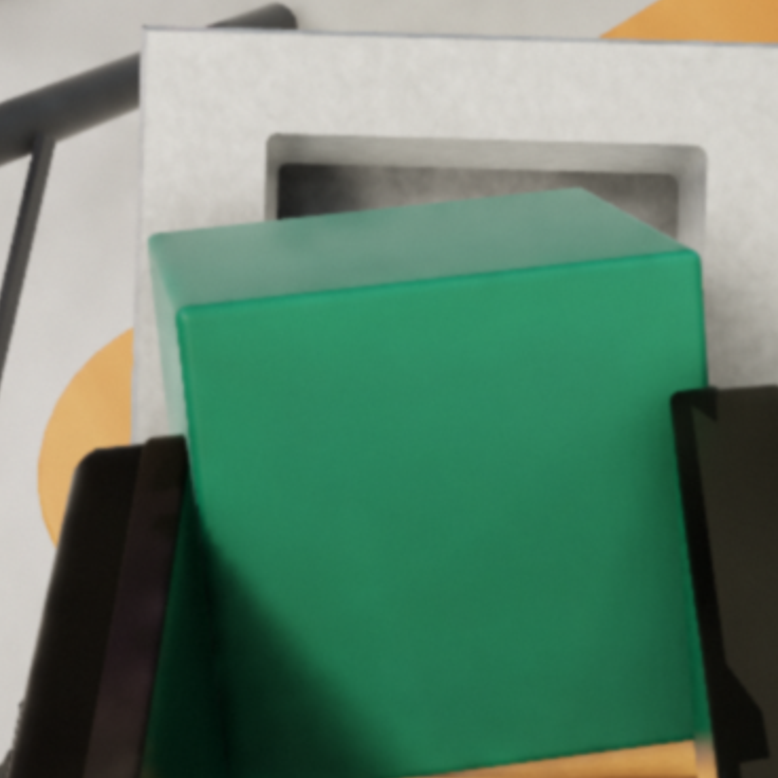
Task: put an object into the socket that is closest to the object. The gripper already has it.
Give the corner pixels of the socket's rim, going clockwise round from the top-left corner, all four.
(266, 133), (709, 145), (695, 578), (254, 566)
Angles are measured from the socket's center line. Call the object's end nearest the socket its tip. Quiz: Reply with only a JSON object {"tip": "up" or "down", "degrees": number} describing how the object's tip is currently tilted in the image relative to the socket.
{"tip": "up", "degrees": 13}
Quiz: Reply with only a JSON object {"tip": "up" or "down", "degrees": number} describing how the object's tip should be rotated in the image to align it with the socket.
{"tip": "down", "degrees": 13}
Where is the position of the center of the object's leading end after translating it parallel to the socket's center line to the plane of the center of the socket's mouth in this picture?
(387, 422)
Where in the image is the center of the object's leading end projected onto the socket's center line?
(484, 352)
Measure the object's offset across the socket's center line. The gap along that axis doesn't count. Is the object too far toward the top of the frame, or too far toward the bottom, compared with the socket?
Too far toward the bottom
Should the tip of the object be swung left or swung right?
It should be swung right.
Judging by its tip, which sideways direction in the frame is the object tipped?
Left
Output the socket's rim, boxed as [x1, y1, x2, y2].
[254, 133, 709, 578]
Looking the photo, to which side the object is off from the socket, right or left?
Left
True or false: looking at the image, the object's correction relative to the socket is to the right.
True
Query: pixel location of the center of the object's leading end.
(387, 420)
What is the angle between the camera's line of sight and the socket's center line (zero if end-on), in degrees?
3°
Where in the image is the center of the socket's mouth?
(481, 356)
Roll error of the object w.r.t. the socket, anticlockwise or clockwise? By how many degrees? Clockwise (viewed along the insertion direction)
Anticlockwise, 8°
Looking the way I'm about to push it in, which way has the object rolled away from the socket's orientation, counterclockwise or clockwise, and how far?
Counterclockwise, 8°.
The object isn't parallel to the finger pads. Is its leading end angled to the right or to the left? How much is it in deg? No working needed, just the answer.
Left, 12°
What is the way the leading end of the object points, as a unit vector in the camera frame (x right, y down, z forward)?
[-0.14, -0.24, 0.96]
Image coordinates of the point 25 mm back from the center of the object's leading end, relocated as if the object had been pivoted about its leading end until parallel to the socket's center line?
(385, 414)
